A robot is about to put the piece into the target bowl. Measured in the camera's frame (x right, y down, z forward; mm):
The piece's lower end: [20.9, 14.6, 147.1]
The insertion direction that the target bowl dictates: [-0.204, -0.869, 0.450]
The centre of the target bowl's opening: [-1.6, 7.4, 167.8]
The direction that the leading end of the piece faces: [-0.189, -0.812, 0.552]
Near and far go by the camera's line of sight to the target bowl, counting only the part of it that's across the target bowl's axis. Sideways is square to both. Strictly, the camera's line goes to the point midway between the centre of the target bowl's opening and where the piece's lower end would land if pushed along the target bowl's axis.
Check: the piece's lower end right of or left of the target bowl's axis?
Right
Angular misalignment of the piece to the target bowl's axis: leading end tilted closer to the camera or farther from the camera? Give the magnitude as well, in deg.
Farther, 7°
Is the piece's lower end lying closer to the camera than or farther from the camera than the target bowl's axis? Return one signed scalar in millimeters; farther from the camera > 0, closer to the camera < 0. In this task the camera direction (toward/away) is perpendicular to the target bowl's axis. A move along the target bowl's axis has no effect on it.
-12.0
